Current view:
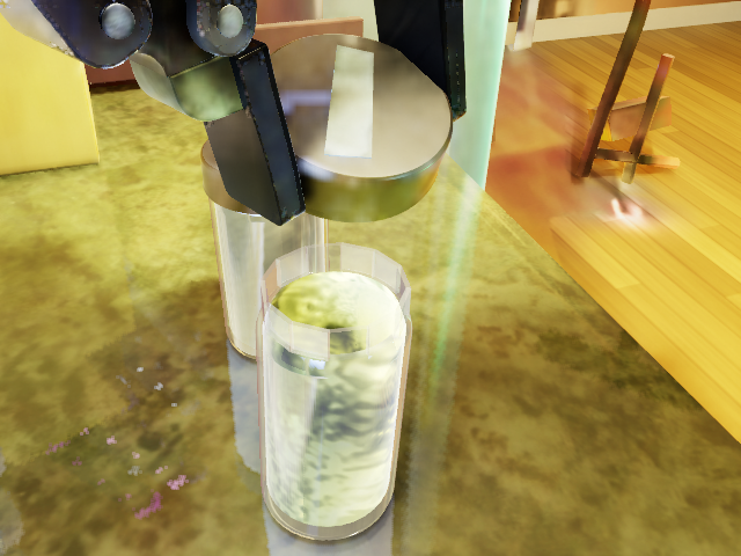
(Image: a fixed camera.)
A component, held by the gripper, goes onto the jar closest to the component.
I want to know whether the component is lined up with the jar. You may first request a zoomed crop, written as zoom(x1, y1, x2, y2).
zoom(140, 0, 530, 390)
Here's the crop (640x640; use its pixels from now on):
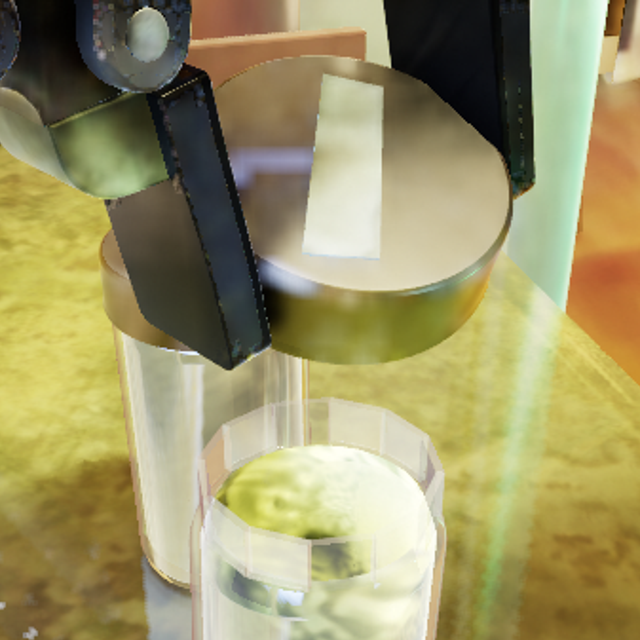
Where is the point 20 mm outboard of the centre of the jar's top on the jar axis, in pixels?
(320, 358)
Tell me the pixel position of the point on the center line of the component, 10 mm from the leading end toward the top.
(345, 184)
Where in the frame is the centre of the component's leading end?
(333, 236)
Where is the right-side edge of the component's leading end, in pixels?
(490, 256)
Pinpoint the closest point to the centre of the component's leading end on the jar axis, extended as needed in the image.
(321, 237)
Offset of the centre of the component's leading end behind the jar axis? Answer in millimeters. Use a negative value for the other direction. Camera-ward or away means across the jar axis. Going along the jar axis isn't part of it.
+0.5
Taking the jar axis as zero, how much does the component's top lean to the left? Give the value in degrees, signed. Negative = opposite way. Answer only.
-9
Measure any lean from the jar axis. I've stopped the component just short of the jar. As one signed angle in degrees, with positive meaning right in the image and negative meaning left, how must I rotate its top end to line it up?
-9°
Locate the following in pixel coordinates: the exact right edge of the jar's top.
(443, 466)
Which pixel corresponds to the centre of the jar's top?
(320, 465)
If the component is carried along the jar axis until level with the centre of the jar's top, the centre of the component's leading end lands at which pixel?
(330, 463)
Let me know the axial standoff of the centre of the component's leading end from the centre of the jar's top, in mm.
39.8 mm
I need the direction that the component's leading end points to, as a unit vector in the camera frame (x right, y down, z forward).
[-0.20, 0.54, 0.82]
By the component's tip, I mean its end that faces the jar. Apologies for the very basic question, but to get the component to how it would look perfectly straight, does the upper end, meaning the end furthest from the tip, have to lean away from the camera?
Yes
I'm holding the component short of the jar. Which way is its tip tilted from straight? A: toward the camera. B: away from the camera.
B
